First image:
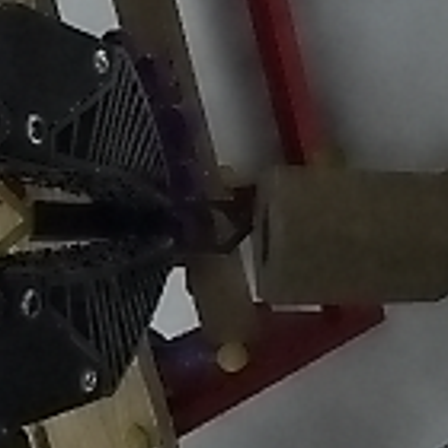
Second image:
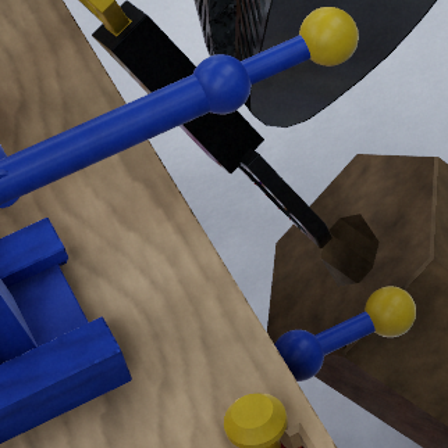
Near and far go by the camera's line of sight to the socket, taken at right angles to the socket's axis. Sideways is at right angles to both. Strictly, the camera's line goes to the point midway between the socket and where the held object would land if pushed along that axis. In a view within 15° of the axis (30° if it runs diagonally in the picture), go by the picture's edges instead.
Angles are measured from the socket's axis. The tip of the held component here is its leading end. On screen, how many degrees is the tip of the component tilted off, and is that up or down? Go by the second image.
9.2°, down
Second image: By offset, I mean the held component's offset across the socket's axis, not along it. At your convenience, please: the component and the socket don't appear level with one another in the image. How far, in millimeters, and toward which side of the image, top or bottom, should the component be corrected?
Toward the top, 1 mm
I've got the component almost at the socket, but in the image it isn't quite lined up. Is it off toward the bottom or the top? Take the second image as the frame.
bottom
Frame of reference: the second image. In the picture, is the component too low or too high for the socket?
It's too low in the picture.
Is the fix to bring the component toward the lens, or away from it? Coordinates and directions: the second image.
Toward the lens, 2 mm.
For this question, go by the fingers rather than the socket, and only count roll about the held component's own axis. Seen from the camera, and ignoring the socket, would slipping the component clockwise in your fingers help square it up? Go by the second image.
Yes
